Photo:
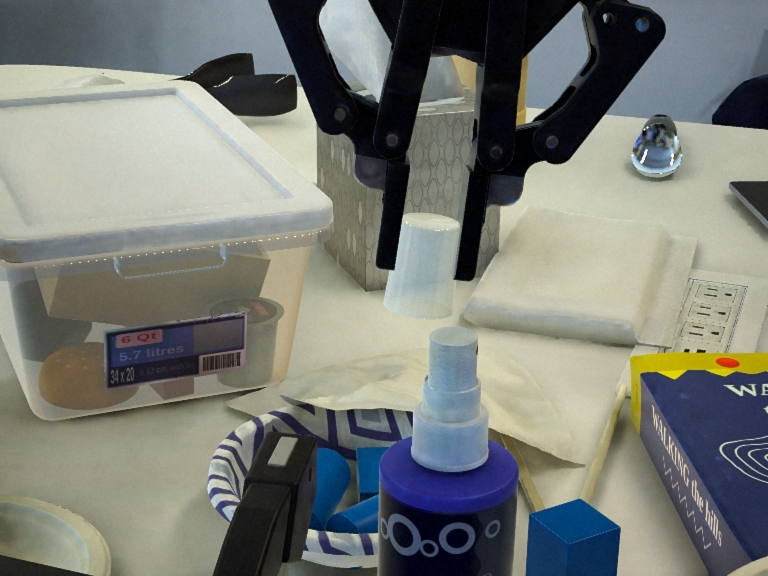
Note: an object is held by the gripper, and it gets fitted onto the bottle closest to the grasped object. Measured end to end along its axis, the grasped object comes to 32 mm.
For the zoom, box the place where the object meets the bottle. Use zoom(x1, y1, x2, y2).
zoom(350, 190, 550, 390)
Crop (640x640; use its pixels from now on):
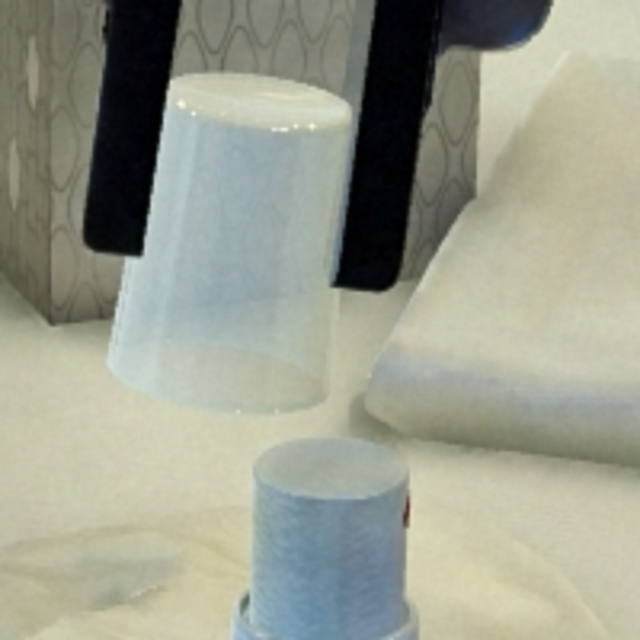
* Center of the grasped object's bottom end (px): [218, 377]
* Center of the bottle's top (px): [331, 465]
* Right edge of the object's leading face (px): [330, 392]
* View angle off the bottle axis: 66°
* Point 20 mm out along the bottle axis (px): [338, 295]
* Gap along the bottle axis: 10.5 mm
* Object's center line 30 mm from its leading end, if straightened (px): [226, 116]
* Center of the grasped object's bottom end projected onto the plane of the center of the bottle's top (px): [215, 465]
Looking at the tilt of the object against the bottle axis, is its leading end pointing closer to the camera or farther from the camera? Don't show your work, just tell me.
Closer
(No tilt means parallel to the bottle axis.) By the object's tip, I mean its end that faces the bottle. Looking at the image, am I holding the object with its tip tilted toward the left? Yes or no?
Yes
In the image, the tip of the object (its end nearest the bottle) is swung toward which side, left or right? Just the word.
left
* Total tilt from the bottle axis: 8°
